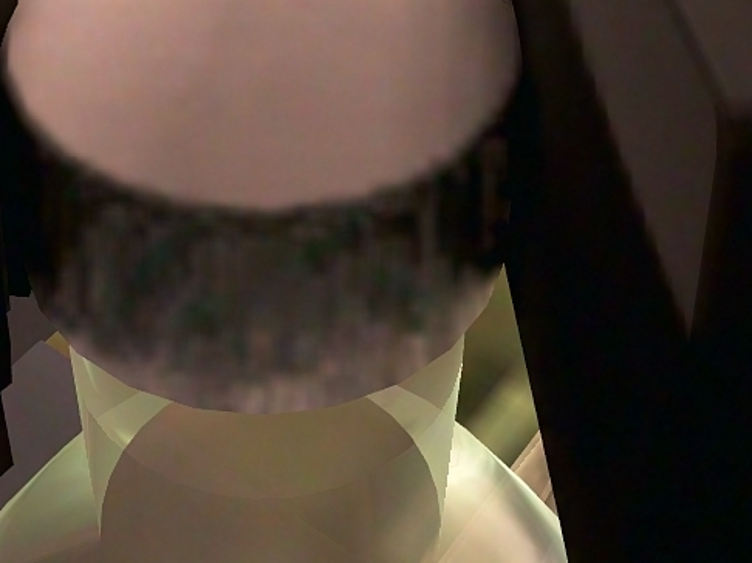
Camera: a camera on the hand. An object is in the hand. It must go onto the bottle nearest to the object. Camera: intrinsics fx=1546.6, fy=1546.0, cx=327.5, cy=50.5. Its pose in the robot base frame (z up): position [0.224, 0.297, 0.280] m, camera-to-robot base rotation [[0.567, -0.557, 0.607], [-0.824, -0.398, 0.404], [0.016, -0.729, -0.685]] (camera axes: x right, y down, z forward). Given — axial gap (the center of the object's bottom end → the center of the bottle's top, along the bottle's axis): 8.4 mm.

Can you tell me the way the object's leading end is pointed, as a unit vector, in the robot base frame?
[-0.04, -0.02, -1.00]
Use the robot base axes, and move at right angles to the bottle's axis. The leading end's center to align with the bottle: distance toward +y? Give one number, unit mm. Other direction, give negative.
0.1
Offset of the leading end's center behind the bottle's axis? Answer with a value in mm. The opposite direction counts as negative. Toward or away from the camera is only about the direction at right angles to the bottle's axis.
-0.2
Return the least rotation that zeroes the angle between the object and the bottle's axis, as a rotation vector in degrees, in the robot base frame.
[1, -2, 0]
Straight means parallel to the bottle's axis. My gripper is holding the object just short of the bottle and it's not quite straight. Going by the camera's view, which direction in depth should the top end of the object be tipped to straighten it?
Toward the camera
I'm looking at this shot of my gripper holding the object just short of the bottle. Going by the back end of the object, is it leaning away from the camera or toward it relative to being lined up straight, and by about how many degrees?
Away from the camera, 2°
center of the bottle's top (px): [267, 322]
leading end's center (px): [264, 227]
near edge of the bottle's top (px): [271, 501]
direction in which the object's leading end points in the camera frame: [-0.02, 0.76, 0.65]
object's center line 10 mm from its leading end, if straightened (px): [262, 90]
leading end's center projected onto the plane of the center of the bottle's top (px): [266, 325]
